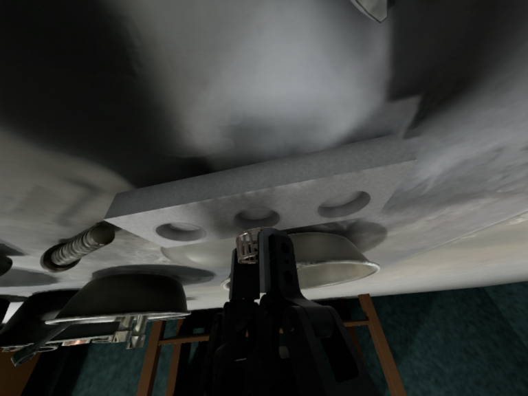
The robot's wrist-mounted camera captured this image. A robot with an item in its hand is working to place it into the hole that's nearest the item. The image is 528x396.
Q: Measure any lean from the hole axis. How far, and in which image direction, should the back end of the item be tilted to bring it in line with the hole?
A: 6° to the left
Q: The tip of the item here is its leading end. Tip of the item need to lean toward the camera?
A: No
